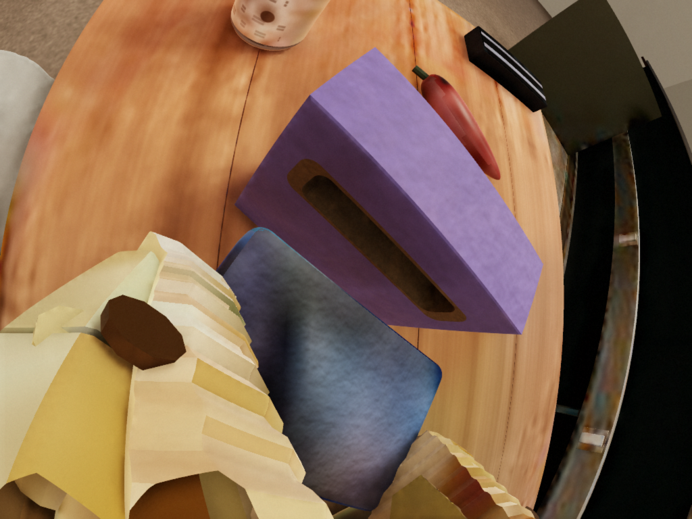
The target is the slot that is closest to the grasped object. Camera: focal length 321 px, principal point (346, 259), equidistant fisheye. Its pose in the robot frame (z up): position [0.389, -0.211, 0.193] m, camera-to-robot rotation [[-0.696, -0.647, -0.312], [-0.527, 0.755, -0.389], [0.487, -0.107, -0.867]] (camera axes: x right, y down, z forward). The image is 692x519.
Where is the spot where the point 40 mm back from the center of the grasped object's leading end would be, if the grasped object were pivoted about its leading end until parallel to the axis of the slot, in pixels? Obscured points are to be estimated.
(282, 420)
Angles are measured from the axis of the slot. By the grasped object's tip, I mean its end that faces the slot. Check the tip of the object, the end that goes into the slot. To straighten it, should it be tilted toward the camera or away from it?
Toward the camera
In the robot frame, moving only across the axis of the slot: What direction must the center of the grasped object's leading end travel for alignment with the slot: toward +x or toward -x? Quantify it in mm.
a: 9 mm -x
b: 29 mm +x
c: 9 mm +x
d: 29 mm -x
a
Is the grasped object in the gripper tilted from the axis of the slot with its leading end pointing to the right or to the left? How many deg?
left, 4.7°
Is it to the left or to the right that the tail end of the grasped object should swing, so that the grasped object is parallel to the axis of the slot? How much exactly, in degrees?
left, 4.7°
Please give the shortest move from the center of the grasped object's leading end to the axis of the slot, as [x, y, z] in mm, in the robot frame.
[-8.6, 0.0, -24.2]
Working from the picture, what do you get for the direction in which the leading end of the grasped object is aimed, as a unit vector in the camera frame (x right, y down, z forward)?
[0.45, -0.77, 0.46]
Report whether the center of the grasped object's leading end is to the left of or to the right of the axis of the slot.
right
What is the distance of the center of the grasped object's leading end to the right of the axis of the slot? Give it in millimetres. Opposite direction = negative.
3
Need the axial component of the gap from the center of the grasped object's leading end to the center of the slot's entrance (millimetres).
34 mm
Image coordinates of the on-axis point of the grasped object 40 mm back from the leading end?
(292, 427)
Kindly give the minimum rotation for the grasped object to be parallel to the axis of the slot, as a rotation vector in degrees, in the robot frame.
[-5, 0, -3]
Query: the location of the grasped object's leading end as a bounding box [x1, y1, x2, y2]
[248, 219, 446, 367]
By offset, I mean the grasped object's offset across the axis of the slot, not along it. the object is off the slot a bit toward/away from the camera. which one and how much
toward, 26 mm
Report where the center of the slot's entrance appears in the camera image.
(382, 253)
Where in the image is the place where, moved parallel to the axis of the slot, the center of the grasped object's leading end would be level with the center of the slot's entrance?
(407, 228)
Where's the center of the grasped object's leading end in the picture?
(356, 309)
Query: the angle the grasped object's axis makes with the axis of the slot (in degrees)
6.0°
